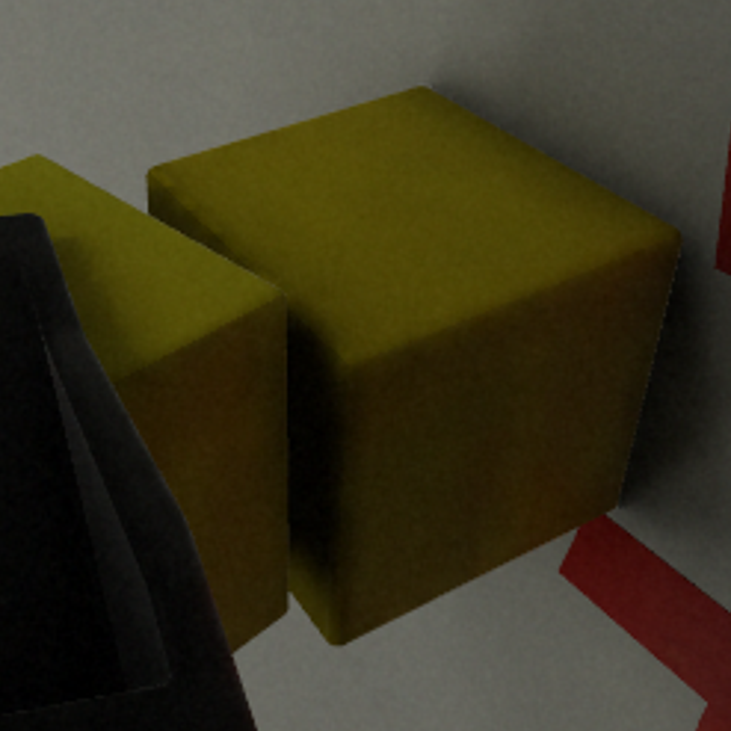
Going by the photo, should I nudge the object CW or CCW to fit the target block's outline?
Nudge it 4° CW.
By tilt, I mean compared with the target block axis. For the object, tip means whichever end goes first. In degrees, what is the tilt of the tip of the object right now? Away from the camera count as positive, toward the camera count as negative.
+10°
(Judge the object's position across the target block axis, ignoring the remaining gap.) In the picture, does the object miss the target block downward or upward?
It misses upward in the picture.
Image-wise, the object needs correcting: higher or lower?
Lower
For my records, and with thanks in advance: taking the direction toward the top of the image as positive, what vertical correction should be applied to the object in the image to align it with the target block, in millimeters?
-7.0 mm
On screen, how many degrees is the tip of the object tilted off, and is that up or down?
7°, up
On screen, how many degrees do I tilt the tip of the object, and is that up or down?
7°, down
